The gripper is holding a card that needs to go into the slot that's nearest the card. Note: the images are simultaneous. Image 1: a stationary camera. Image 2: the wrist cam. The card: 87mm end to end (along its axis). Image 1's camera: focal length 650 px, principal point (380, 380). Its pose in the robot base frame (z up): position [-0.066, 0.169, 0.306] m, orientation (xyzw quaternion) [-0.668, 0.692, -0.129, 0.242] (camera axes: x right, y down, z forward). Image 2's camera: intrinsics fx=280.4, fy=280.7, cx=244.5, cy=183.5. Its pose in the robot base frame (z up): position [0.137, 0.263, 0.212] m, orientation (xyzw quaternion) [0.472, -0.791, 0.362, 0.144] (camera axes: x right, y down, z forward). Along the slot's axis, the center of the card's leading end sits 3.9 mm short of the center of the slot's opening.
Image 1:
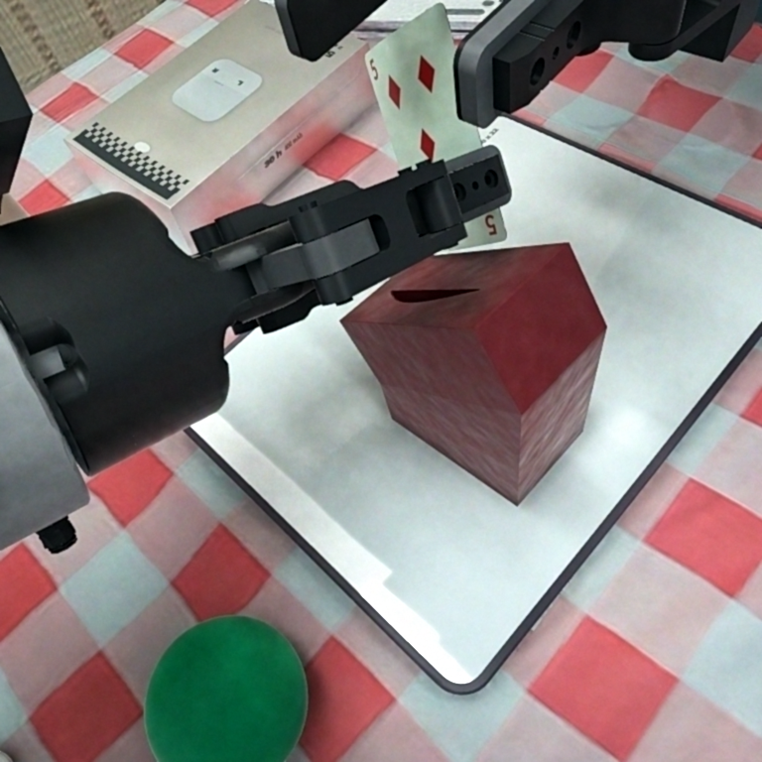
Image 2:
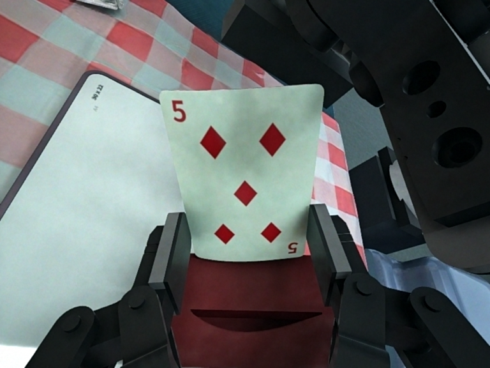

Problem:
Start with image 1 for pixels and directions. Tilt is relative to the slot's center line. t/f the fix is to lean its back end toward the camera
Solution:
true
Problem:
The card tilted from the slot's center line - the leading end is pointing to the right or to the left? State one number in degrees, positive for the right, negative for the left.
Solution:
-12
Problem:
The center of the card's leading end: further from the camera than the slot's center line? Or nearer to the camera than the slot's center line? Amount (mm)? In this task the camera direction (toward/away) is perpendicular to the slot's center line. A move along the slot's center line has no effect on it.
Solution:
Further, 17.8 mm
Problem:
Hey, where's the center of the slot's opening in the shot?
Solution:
(424, 296)
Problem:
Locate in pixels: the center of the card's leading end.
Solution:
(461, 248)
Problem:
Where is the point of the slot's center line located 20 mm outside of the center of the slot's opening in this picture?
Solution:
(399, 254)
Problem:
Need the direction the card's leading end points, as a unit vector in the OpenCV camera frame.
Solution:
[0.32, 0.91, 0.27]
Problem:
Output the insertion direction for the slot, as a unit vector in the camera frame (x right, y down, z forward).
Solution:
[0.50, 0.77, 0.40]
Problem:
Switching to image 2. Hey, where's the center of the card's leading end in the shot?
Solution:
(249, 258)
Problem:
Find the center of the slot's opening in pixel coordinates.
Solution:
(255, 321)
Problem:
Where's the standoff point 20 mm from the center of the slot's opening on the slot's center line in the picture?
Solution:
(255, 309)
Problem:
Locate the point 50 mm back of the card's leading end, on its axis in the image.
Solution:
(244, 178)
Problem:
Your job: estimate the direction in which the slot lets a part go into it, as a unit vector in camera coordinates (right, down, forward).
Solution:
[0.02, 0.63, 0.78]
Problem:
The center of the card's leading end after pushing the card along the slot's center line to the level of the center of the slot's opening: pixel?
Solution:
(249, 261)
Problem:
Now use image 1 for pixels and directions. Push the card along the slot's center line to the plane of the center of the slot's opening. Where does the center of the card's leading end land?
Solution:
(465, 256)
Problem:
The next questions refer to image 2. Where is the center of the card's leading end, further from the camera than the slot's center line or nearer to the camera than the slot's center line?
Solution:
Further
